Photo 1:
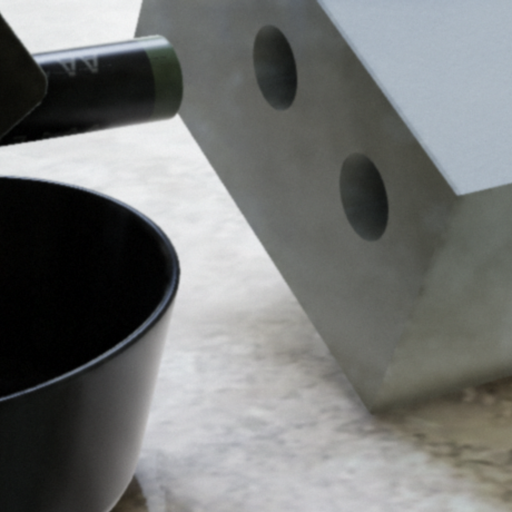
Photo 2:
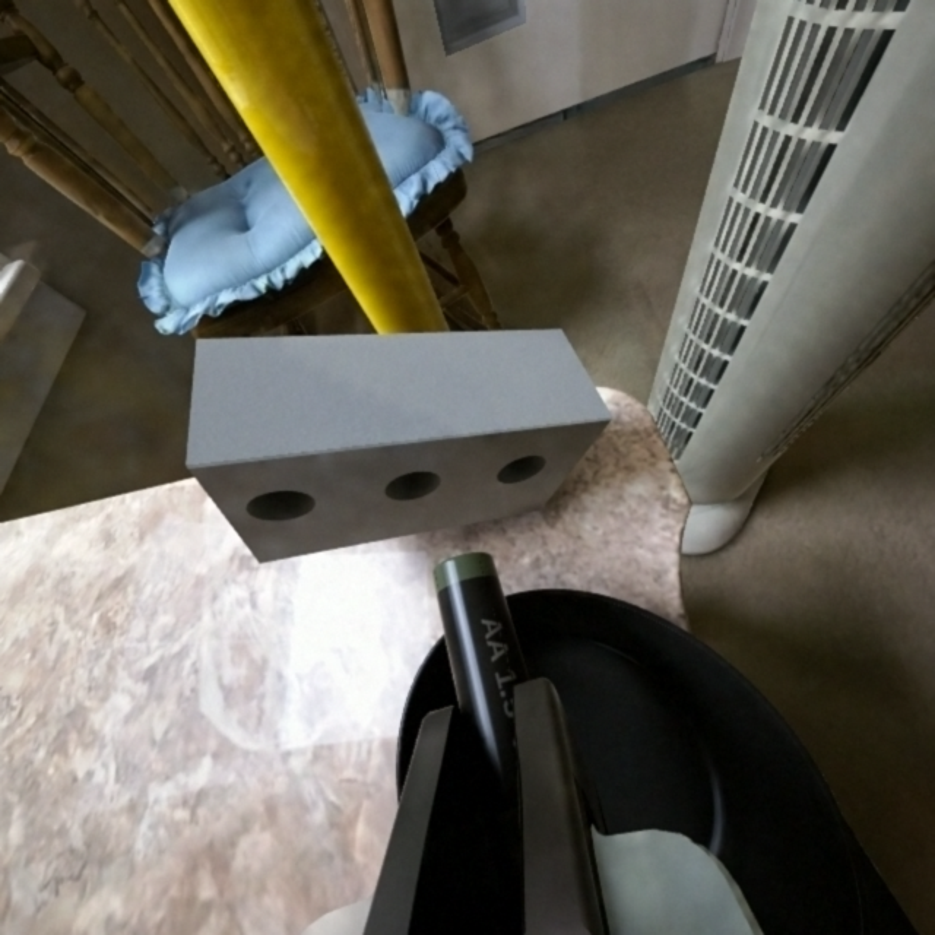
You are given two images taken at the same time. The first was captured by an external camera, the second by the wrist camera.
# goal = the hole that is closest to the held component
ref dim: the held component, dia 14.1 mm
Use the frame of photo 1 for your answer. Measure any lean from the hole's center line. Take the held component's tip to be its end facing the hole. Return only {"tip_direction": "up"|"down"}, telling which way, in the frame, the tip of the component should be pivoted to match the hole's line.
{"tip_direction": "up"}
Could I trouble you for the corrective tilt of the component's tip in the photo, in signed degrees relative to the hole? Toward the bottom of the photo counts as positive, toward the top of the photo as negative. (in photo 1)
-2°
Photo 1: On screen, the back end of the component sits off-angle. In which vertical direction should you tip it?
Down
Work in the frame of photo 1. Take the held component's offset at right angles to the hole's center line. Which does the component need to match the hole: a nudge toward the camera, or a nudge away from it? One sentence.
It needs a nudge away from the camera.
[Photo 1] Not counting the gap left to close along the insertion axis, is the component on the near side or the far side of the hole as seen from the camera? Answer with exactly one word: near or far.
near
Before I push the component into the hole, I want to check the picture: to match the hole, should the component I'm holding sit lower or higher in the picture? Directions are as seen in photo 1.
lower
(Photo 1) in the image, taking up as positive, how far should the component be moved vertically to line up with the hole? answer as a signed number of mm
-2.0 mm
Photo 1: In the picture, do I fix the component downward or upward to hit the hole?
Fix it downward in the picture.
